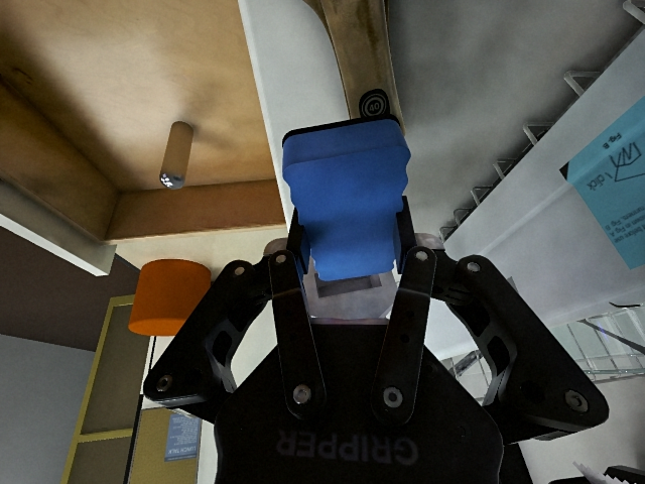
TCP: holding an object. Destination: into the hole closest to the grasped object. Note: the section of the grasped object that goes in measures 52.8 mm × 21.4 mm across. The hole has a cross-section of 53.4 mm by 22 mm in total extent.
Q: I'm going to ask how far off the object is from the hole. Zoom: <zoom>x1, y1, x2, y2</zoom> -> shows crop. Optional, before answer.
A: <zoom>250, 60, 530, 340</zoom>
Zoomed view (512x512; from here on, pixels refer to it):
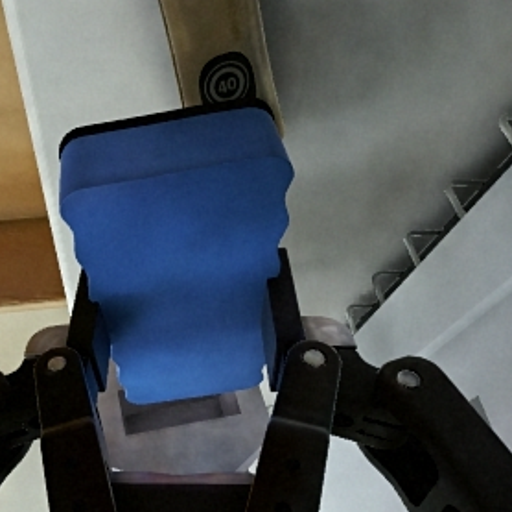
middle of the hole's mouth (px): (178, 401)
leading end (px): (191, 373)
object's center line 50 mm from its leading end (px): (184, 296)
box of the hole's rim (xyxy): [117, 369, 241, 435]
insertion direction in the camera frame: [0.02, 0.48, 0.88]
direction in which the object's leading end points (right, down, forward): [0.15, 0.55, 0.82]
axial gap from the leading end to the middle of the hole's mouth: 3.48 cm
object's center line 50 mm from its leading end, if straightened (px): (204, 306)
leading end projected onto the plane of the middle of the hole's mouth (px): (185, 404)
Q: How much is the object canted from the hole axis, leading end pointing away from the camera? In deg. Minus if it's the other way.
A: -3.2
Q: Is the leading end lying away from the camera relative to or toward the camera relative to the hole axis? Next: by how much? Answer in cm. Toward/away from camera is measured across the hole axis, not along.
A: toward, 0.09 cm
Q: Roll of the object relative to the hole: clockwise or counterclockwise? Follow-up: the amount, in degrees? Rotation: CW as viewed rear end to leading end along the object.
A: clockwise, 5.1°
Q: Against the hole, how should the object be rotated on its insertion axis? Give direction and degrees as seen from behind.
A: Anticlockwise 5.1°
